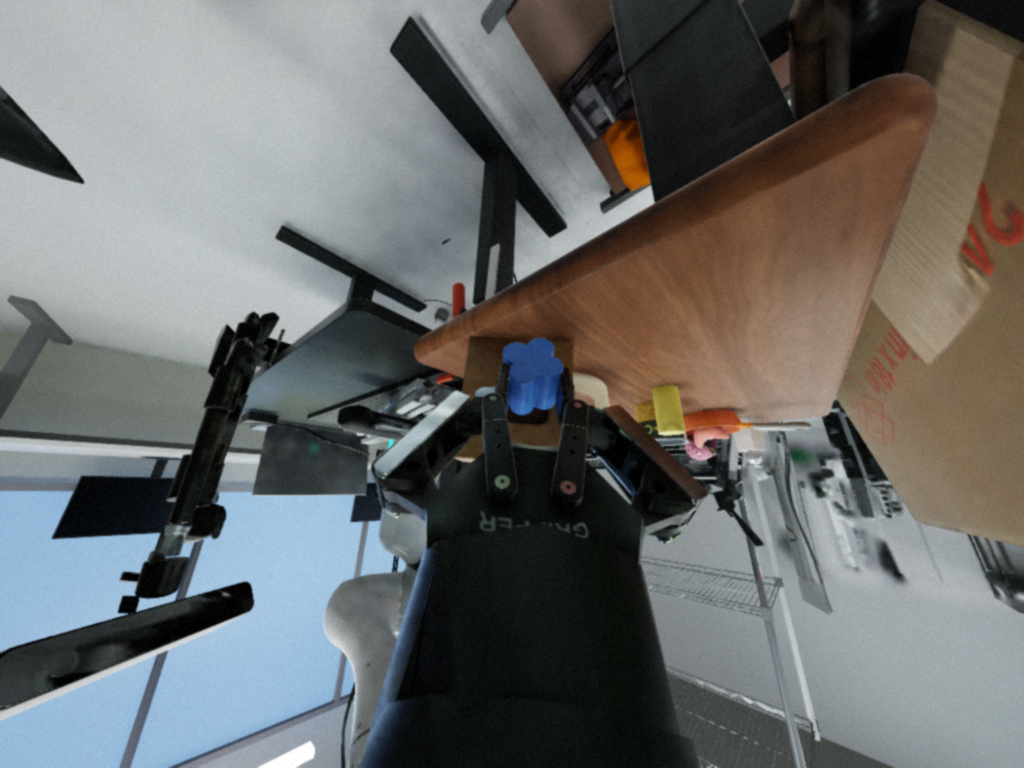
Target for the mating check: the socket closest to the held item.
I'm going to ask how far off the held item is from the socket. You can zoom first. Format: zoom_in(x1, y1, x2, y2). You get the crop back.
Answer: zoom_in(470, 340, 590, 460)
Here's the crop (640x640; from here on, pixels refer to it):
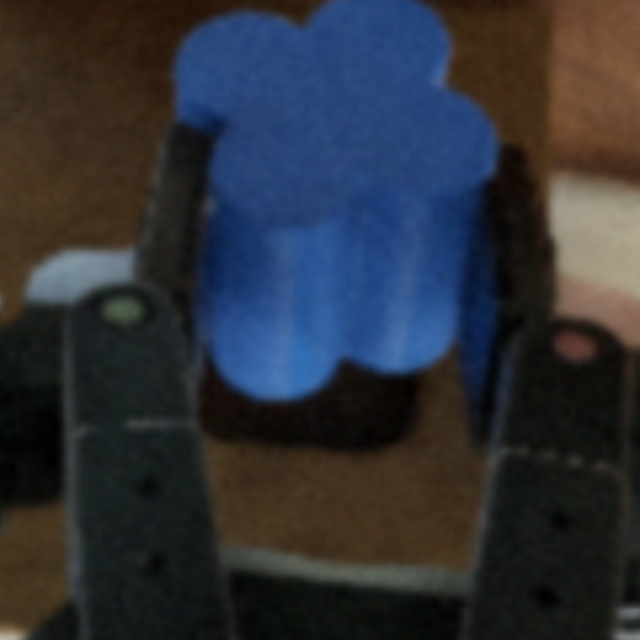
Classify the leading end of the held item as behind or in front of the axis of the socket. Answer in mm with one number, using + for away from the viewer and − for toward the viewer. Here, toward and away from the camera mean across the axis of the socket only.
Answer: -0.1
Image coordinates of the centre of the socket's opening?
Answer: (300, 319)
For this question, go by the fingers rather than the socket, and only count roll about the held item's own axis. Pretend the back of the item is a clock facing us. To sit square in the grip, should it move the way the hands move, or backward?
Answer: It should move the way the hands move, 20°.
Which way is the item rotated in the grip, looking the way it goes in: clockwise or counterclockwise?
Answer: counterclockwise
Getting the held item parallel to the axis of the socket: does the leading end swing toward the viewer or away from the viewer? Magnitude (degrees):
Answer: Away, 17°
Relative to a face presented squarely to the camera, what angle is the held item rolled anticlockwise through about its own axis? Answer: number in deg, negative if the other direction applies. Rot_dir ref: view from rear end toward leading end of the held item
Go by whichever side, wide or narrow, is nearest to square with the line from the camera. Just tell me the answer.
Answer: +22
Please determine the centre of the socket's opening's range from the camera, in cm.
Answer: 24.4 cm
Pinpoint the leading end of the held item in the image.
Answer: (316, 283)
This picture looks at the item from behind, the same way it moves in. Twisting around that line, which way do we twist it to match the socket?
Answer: Clockwise.
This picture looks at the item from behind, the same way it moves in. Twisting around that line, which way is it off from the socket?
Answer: Counterclockwise.
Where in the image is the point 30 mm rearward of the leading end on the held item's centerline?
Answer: (328, 150)
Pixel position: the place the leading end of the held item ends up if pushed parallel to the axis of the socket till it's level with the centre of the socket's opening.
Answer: (312, 320)
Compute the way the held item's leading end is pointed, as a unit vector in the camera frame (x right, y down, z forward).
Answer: [-0.01, 0.59, 0.81]
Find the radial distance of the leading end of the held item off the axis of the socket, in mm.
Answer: 1.8 mm
